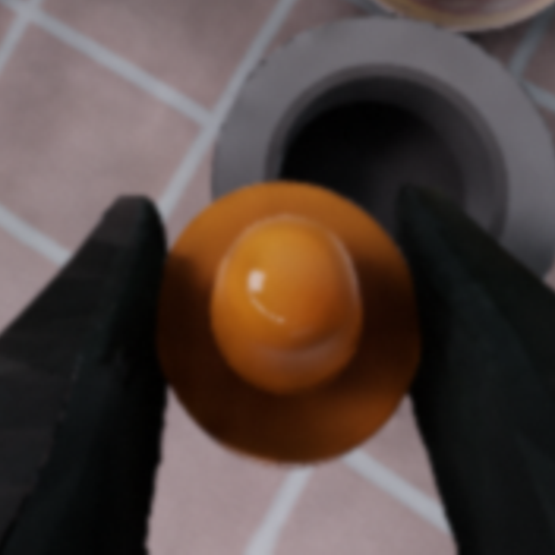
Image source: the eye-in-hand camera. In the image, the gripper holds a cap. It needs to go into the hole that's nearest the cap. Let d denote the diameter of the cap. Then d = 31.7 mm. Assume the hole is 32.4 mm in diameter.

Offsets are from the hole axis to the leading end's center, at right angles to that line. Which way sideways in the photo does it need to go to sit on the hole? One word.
right
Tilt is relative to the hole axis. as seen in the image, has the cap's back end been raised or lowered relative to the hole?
it's been raised.
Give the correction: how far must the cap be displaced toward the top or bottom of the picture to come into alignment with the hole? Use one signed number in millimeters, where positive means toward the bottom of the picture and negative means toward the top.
-20.1 mm
